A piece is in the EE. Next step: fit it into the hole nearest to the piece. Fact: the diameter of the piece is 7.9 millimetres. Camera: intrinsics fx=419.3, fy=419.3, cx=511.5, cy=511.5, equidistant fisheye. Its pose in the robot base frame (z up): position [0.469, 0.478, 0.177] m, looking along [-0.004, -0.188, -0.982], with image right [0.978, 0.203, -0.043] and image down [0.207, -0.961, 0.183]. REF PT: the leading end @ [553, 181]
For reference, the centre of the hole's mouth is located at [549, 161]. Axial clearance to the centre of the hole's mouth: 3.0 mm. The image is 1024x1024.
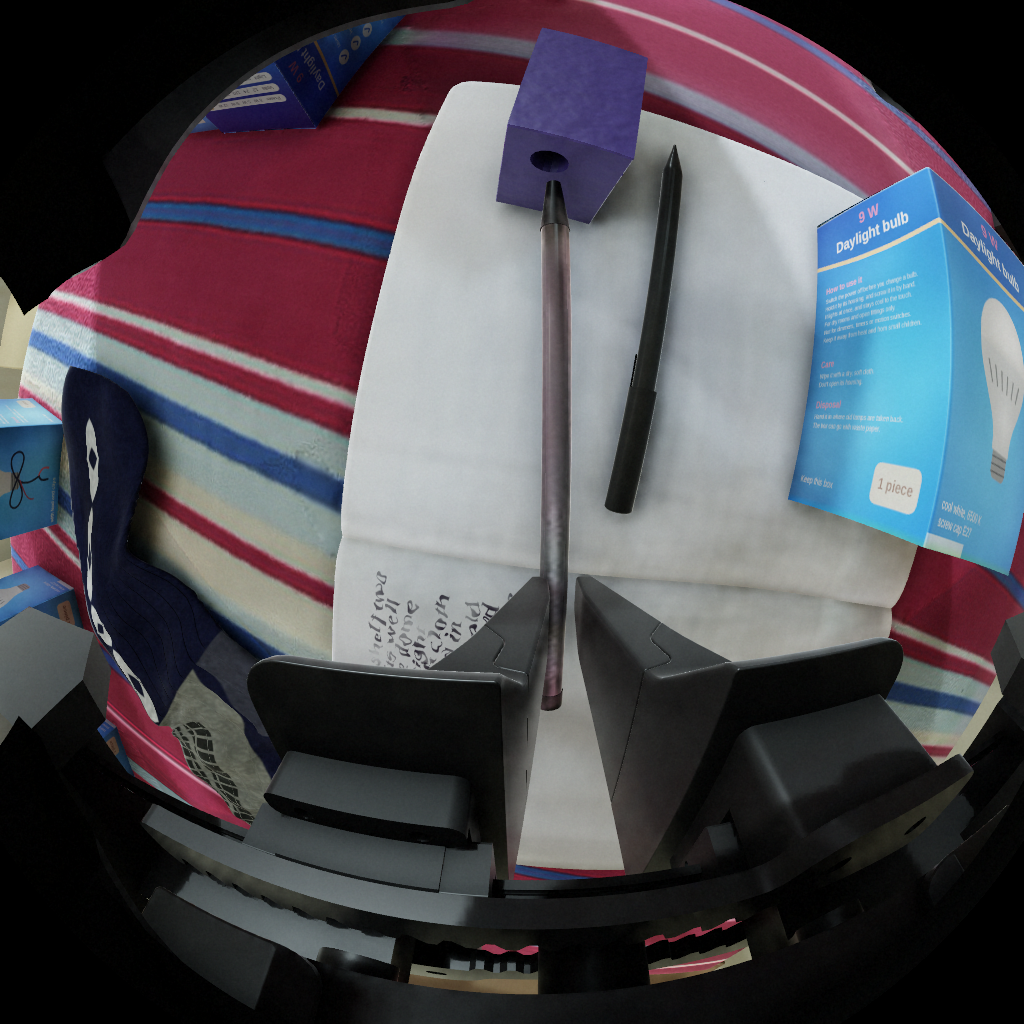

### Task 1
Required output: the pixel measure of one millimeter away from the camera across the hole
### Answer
2.0
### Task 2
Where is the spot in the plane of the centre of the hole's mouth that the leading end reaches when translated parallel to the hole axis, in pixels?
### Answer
[555, 173]
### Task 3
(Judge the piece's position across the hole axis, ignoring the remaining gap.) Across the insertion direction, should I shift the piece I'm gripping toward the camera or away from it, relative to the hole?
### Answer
I should shift it toward the camera.
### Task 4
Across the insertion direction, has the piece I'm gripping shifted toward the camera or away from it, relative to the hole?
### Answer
It has shifted away from the camera.
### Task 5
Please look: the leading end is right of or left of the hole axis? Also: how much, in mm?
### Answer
right, 2.3 mm
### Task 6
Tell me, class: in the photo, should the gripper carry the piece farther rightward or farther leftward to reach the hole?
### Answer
It should carry it farther leftward.
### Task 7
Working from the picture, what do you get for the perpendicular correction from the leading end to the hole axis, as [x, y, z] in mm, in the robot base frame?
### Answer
[-1.9, 0.0, 5.4]
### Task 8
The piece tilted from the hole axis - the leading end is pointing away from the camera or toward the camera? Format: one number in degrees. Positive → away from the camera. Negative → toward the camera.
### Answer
3
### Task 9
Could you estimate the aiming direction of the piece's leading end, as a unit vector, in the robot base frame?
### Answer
[-0.20, 0.98, -0.03]
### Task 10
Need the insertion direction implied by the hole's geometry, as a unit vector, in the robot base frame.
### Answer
[0.00, 1.00, 0.00]
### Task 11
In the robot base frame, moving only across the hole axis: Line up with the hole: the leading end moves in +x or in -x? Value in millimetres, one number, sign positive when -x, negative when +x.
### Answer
1.9
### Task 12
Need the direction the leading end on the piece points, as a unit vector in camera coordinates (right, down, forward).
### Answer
[0.01, -0.99, -0.16]
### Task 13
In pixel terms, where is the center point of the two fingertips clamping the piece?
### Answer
[557, 595]
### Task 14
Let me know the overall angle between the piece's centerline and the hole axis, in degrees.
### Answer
12 degrees
